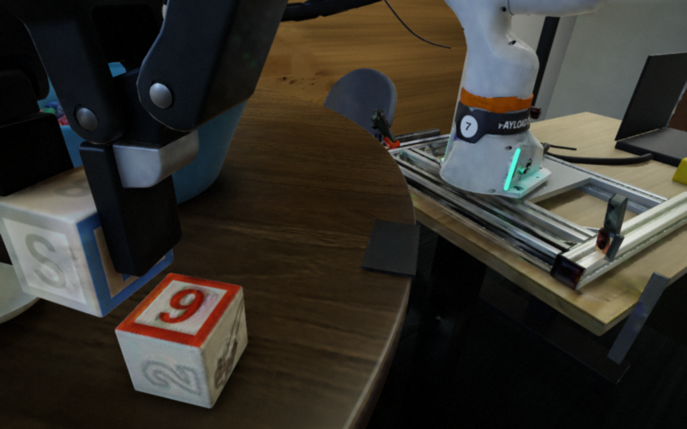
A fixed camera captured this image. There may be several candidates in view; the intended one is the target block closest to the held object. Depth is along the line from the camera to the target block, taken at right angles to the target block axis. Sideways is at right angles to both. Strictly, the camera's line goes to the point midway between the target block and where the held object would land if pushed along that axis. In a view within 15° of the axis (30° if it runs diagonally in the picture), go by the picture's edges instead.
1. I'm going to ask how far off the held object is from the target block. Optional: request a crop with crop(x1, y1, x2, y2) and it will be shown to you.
crop(0, 9, 420, 429)
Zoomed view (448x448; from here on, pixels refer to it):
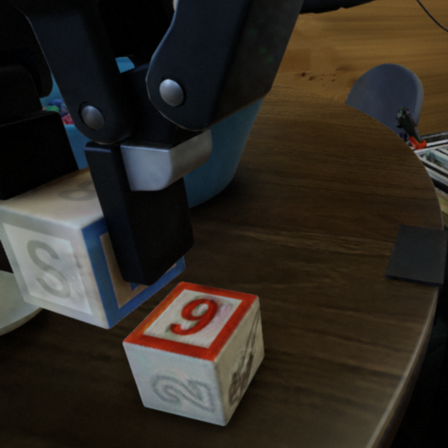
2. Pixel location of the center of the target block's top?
(195, 316)
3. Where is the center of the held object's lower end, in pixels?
(111, 285)
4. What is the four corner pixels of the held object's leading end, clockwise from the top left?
(23, 303), (113, 249), (187, 269), (108, 332)
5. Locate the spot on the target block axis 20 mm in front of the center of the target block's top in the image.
(184, 264)
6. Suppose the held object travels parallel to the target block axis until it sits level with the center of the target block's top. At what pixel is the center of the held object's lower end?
(124, 322)
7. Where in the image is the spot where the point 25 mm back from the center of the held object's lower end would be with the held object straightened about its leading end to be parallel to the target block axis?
(85, 208)
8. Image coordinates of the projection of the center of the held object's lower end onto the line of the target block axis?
(187, 280)
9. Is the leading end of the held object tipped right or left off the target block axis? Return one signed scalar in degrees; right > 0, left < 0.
-1.2
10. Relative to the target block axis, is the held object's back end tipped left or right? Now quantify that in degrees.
Right, 1.2°
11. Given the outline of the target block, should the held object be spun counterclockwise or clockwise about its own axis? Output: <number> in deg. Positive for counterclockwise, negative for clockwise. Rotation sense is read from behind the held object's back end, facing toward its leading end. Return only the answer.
6.4
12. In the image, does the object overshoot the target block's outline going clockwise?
Yes.
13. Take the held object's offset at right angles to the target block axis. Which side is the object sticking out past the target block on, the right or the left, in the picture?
left
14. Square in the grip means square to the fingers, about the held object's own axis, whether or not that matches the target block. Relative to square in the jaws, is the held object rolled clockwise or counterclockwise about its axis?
Clockwise
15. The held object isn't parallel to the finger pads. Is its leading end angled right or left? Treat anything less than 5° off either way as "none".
none
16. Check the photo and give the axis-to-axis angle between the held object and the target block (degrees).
1.4°
